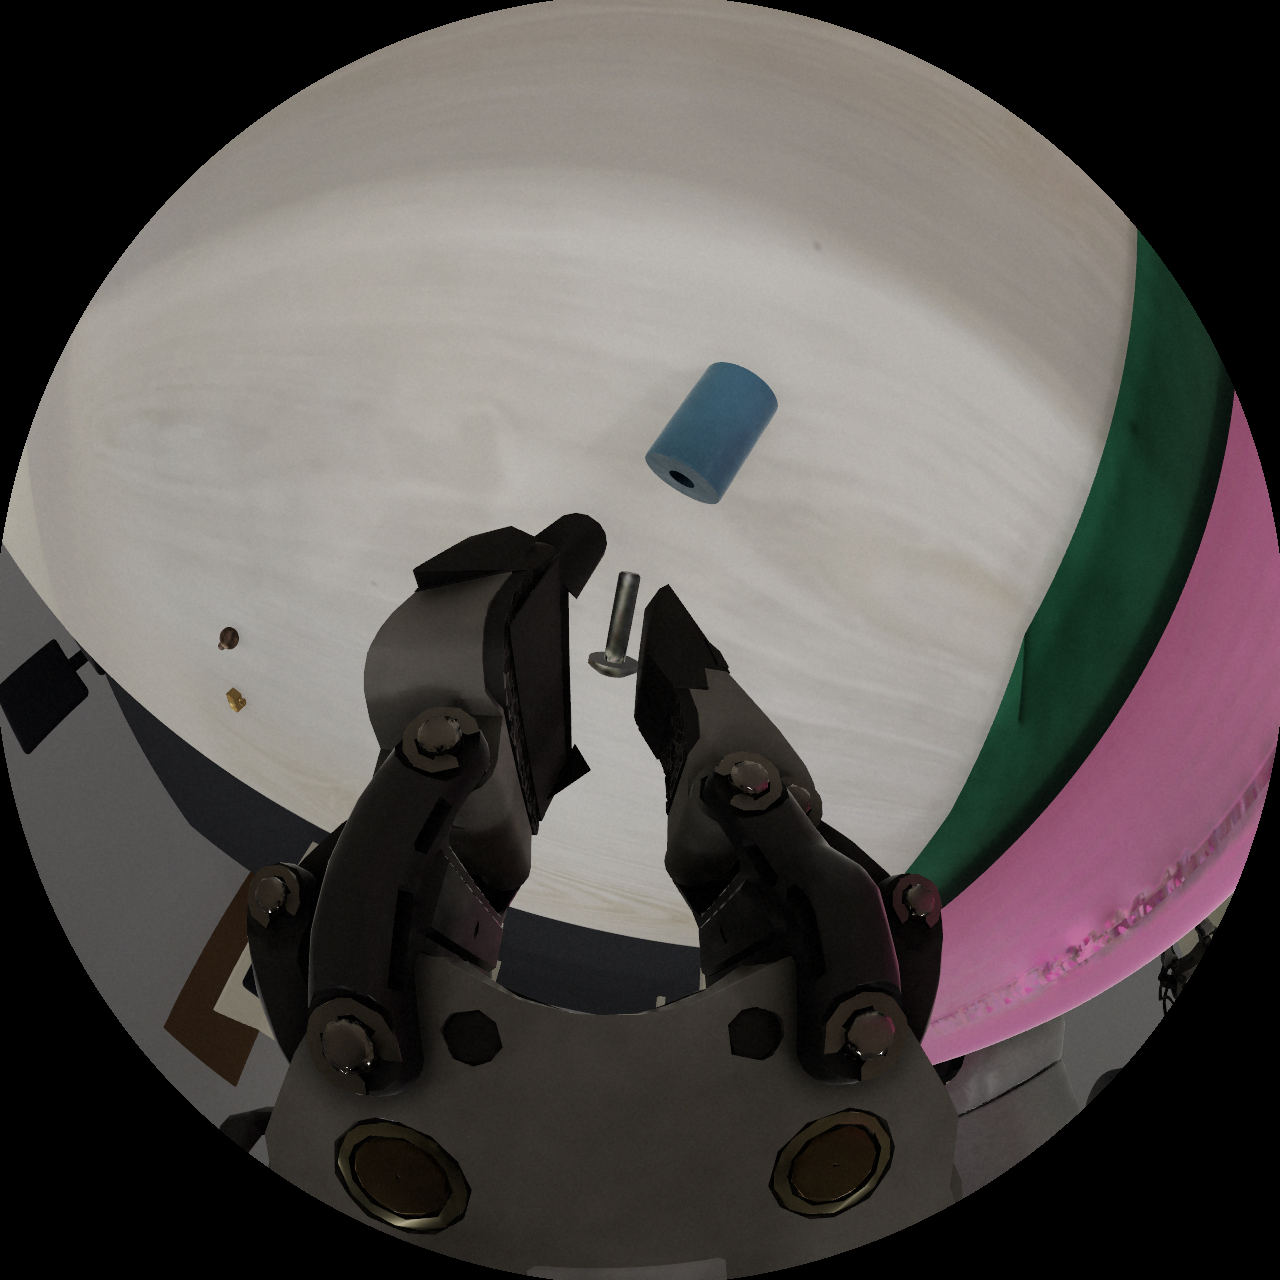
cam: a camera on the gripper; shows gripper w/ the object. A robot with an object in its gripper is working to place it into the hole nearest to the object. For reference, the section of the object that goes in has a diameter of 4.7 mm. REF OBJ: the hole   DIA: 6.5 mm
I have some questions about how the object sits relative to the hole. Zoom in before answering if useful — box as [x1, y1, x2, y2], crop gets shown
[480, 400, 790, 710]
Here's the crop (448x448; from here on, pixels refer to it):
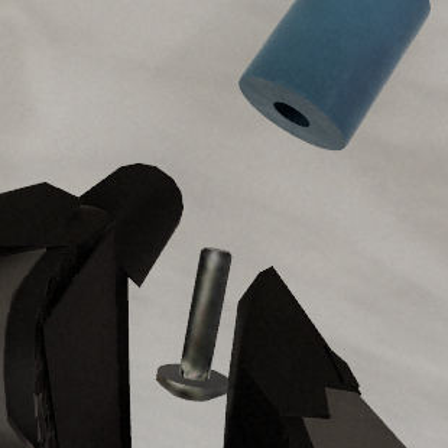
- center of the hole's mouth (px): (291, 114)
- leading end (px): (217, 249)
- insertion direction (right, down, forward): [0.53, -0.85, -0.04]
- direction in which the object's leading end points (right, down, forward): [0.19, -0.95, -0.24]
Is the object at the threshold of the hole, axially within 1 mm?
no
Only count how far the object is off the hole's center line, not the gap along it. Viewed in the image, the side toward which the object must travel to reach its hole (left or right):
Left
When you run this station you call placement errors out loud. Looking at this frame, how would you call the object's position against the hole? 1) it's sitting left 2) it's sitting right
2
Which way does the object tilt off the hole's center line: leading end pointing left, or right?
left
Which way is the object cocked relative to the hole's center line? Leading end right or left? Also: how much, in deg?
left, 22°
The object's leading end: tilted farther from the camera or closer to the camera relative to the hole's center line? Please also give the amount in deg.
closer, 10°
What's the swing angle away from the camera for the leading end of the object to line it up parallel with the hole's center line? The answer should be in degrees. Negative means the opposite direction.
10
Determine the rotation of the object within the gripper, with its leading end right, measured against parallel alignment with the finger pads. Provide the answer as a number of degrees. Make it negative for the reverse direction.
7
